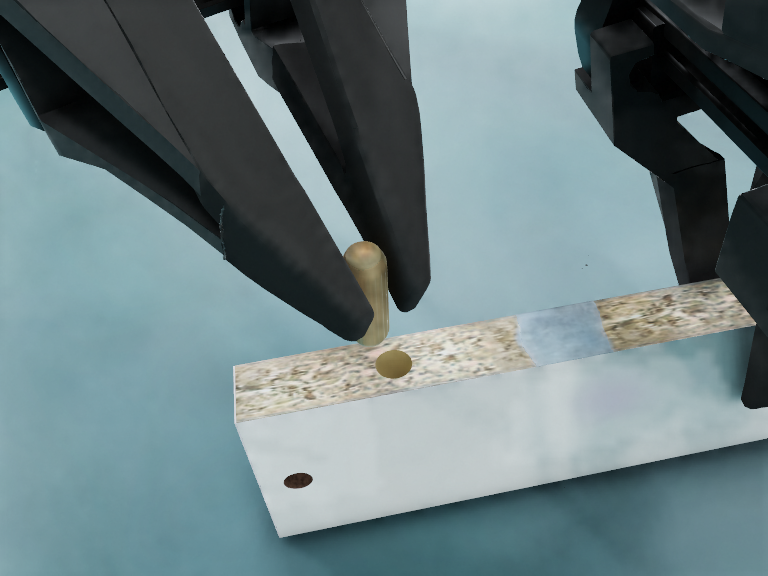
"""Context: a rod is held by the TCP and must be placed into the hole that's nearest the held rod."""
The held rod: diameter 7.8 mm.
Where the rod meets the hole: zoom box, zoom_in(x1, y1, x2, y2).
zoom_in(200, 190, 490, 480)
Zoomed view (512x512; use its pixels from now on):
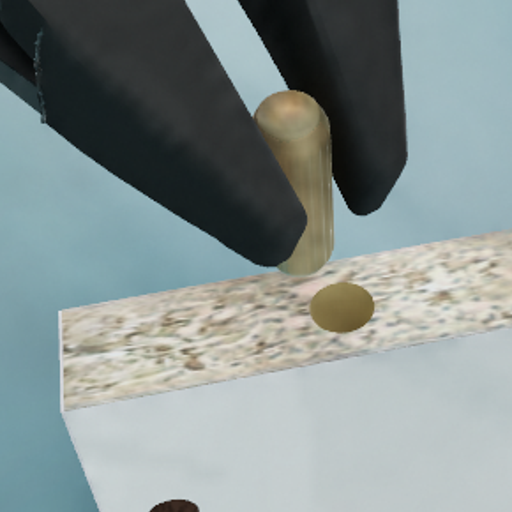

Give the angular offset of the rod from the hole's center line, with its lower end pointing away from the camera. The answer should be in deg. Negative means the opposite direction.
10

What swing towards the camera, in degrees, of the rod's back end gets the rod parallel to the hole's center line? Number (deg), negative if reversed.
-10

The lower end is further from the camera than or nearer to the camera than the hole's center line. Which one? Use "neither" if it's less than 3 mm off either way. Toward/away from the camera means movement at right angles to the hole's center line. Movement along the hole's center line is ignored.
Nearer

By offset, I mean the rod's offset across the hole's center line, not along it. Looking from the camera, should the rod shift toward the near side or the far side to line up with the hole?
Far side

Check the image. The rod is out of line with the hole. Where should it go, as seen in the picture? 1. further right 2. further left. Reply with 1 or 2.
1

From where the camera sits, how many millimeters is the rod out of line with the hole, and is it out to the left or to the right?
4.4 mm, to the left
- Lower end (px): (300, 254)
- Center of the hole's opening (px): (342, 307)
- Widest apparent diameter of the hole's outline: 66 px
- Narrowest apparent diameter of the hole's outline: 51 px
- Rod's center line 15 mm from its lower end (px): (293, 175)
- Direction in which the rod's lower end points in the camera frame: [0.03, 0.59, 0.81]
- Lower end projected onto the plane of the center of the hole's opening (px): (308, 343)
